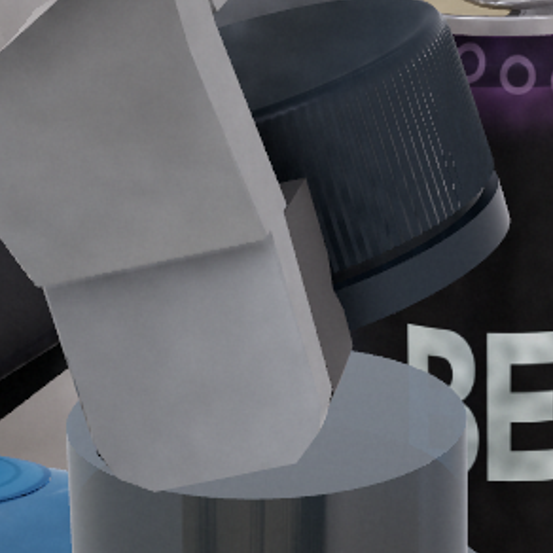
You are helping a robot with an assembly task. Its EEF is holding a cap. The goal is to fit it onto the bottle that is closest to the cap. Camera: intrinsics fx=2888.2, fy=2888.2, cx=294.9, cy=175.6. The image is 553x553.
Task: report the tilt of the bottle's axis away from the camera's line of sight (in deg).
68 deg
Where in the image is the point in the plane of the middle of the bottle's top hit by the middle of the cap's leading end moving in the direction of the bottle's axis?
[290, 359]
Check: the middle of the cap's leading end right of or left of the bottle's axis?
right
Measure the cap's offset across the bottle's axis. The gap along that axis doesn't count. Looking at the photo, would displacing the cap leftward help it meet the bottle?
Yes
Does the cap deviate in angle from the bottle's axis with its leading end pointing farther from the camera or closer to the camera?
closer
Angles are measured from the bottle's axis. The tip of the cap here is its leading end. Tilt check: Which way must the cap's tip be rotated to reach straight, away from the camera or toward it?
The tip must be rotated 3° away from the camera.
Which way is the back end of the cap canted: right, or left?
It's canted left.
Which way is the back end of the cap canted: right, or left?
It's canted left.
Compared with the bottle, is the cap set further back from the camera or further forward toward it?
Further back
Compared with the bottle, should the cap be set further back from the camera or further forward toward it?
Further forward
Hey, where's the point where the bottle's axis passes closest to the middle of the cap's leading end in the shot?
[263, 333]
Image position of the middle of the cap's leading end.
[288, 278]
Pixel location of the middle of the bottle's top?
[266, 417]
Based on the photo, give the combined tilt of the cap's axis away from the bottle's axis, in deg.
15 deg
